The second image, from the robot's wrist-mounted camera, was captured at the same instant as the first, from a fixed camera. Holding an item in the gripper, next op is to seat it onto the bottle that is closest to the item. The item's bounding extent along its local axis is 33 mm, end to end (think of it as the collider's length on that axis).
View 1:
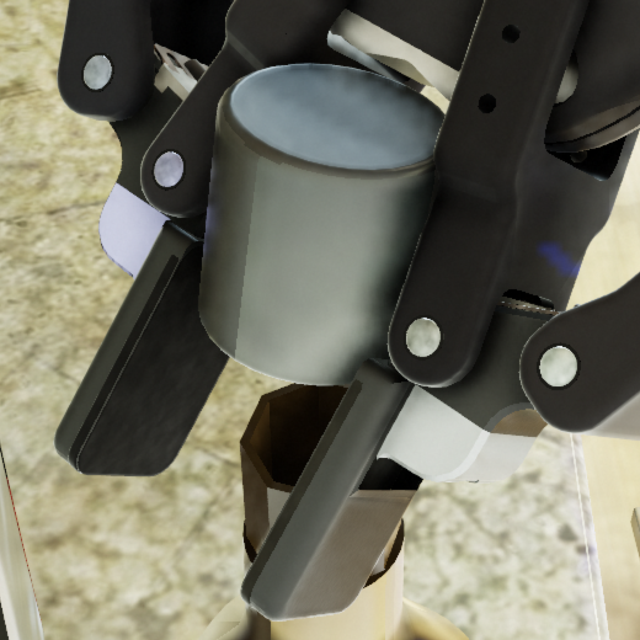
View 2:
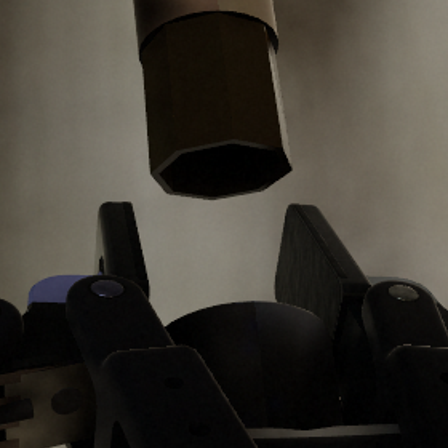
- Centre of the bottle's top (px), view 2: (222, 172)
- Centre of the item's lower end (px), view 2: (238, 342)
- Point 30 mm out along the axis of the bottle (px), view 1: (322, 305)
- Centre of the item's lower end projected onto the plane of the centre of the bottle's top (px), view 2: (224, 180)
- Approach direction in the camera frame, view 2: [-0.02, -0.91, 0.42]
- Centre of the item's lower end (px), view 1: (309, 322)
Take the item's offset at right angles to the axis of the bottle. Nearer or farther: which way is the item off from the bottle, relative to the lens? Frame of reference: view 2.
Farther
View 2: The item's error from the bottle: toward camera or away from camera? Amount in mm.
Away from camera, 3.7 mm.
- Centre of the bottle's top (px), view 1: (323, 436)
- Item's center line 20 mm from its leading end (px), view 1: (328, 201)
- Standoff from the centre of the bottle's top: 29.9 mm
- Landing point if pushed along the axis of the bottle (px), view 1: (312, 453)
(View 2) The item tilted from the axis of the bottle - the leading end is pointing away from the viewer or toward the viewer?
Away
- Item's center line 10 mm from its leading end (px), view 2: (243, 396)
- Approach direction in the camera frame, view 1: [-0.11, 0.66, 0.74]
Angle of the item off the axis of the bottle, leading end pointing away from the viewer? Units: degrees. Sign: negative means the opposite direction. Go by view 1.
-12
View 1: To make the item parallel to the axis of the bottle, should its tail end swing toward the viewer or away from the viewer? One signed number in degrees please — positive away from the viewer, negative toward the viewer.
-12
